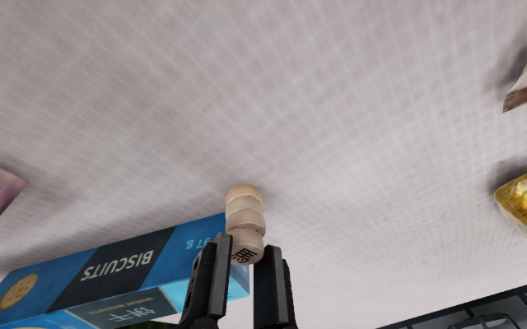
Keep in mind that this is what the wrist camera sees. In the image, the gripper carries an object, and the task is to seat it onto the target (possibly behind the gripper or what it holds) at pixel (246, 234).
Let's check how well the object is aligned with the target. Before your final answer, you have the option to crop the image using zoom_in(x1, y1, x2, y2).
zoom_in(190, 190, 290, 290)
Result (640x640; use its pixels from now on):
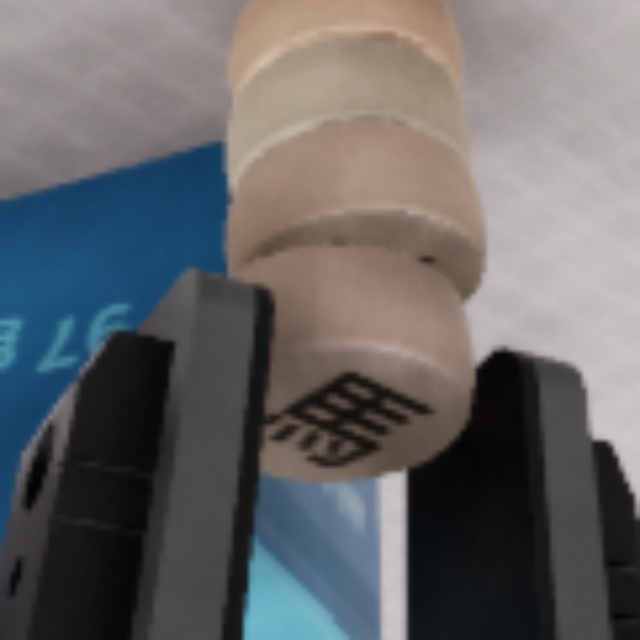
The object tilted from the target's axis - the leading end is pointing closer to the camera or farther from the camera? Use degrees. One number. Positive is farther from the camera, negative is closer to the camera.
2
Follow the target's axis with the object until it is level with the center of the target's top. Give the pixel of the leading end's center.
[335, 294]
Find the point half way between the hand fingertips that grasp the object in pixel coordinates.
[344, 434]
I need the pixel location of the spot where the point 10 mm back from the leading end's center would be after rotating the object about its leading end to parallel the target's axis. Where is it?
[341, 416]
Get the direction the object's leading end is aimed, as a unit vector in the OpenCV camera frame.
[-0.06, -0.63, 0.78]
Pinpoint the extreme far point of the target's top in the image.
[362, 350]
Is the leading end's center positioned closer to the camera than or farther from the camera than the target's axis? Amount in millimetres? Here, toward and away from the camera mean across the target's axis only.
1.4 mm farther
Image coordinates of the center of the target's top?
[359, 284]
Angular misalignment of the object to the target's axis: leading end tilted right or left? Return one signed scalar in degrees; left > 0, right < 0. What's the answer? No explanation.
-3
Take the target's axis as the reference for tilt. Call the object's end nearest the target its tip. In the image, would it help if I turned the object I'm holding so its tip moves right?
No
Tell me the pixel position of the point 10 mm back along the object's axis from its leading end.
[334, 415]
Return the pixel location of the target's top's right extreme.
[487, 273]
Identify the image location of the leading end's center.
[336, 315]
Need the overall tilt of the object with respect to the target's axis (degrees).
4
